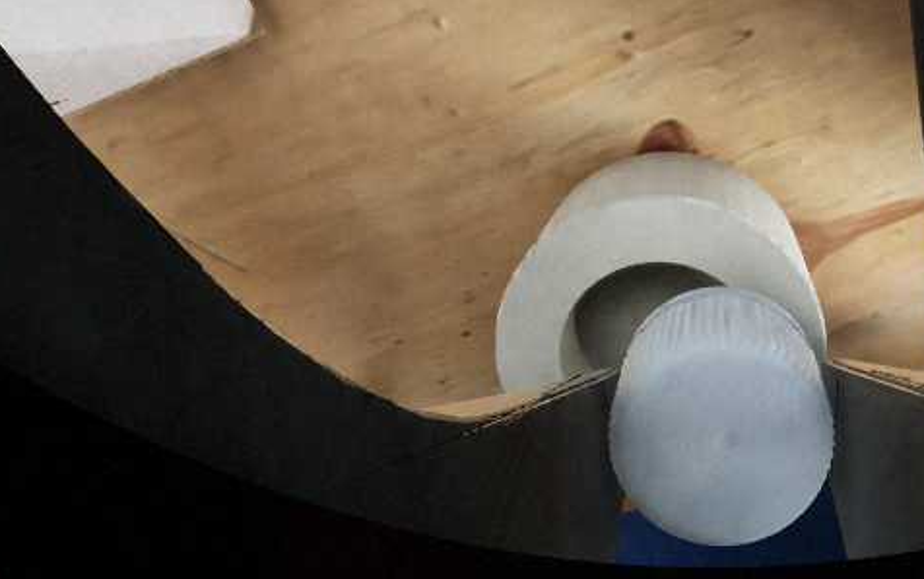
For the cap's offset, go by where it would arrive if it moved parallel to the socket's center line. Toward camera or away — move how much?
2 mm toward the camera.
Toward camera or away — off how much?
2 mm away from the camera.
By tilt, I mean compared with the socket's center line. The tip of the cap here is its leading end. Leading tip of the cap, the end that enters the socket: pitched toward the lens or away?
Away
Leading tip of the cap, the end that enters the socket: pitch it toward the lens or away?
Toward the lens
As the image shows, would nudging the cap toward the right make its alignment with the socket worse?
Yes
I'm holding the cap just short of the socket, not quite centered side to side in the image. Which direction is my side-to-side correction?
Leftward.
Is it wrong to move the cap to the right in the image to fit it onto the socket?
Yes
